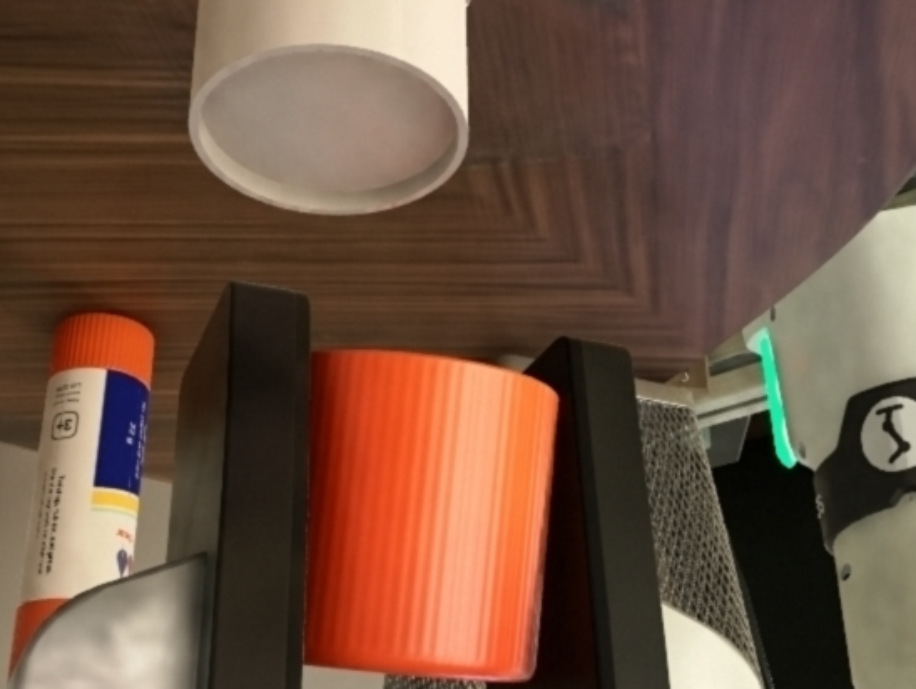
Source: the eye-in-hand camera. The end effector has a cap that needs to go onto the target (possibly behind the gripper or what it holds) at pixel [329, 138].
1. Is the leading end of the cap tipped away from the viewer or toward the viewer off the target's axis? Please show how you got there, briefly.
If it were straight, the cap would be seen about 65° from end-on
It's seen about 79° from end-on
Its tail end leans 79 - 65 = 14° away from the viewer, so its leading end points toward the viewer
=> Toward
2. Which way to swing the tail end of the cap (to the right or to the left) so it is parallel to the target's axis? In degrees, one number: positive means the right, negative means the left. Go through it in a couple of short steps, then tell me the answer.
Leading end at (412,384)
20 mm back along its center line: (390,605)
If it were straight, that would be at (413,598)
The difference has a component of 21.7 px to the left
At about 11.57 px/mm, that's 21.7 / 11.57 = 1.9 mm
Its tail end leans asin(1.9 / 20) = 5° that way, so its leading end points to the right
=> 5
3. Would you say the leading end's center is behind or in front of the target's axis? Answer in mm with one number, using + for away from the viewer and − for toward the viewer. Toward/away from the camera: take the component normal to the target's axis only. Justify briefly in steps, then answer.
Leading end at (412,384), target at (329,138)
Gap along the axis ≈ 16.0 mm
Pushed straight on, it lands at (412,236)
Its miss has a component of 95.7 px away from the viewer
Scale that way ≈ 6.27 px/mm
Offset = 95.7 / 6.27 = 15.3 mm
=> 15.3
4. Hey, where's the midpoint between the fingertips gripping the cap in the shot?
(398,361)
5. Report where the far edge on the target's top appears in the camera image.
(333,215)
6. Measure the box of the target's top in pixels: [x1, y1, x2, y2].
[188, 44, 468, 214]
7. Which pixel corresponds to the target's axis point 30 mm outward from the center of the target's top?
(319,464)
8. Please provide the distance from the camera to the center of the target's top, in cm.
10.8 cm
